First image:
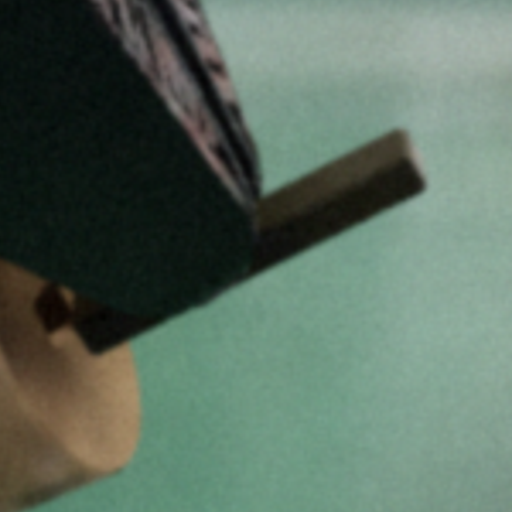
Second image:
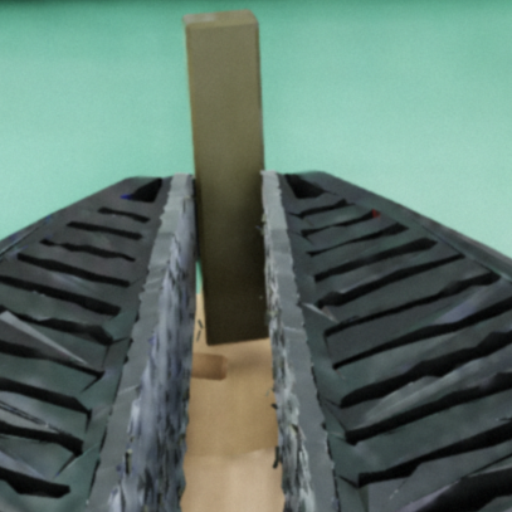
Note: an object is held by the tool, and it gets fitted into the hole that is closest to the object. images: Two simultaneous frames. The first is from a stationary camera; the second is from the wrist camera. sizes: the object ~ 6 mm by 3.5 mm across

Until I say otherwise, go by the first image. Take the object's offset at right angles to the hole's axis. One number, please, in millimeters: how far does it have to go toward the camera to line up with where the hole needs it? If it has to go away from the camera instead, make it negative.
-3.7 mm

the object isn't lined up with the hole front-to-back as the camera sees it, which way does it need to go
back, away from the camera

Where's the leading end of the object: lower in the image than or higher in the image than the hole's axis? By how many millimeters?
1.8 mm lower

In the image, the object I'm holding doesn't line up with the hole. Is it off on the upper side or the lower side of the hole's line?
lower

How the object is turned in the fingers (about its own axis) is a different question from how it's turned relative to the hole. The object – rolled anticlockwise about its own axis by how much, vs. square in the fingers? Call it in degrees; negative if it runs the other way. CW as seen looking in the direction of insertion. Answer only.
9.6

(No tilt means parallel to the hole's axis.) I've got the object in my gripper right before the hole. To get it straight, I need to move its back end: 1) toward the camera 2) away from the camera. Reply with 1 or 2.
1

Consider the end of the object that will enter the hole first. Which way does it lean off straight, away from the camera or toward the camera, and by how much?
Toward the camera, 7.8°

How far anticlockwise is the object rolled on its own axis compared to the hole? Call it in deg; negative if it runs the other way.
11.9

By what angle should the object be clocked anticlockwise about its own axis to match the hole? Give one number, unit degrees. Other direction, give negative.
-11.9

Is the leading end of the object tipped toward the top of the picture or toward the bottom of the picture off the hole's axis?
down

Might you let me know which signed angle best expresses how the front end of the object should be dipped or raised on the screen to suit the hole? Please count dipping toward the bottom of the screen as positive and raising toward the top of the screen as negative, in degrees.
-3.8°
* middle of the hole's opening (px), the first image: (55, 313)
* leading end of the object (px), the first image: (81, 326)
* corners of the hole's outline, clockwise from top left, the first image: (52, 275), (77, 320), (57, 351), (32, 305)
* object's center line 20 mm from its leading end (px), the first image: (304, 213)
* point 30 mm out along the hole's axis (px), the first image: (385, 172)
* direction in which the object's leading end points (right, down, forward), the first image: [-0.89, 0.45, 0.07]
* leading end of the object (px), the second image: (237, 335)
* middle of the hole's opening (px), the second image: (189, 364)
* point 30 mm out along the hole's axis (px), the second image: (221, 48)
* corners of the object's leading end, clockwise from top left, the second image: (201, 329), (266, 321), (273, 340), (207, 349)
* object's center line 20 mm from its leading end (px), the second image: (225, 130)
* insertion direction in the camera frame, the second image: [-0.11, 0.94, 0.32]
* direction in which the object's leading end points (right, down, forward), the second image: [0.04, 0.94, 0.35]
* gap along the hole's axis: 3.1 mm
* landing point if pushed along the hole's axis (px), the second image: (233, 364)
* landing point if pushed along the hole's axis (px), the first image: (47, 340)
